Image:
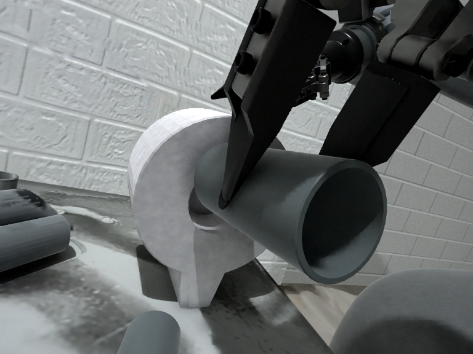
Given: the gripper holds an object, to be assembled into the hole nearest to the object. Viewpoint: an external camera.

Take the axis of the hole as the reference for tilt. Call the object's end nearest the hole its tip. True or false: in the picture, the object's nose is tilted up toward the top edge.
False
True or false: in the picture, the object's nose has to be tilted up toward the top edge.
True
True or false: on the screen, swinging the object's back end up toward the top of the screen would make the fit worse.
True
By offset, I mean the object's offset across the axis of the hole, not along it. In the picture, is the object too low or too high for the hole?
It's too high in the picture.
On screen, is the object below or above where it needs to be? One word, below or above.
above
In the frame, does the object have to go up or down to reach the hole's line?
It has to go down in the frame.
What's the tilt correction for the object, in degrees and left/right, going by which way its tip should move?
5.4° right
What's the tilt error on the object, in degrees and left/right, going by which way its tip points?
5.4° left
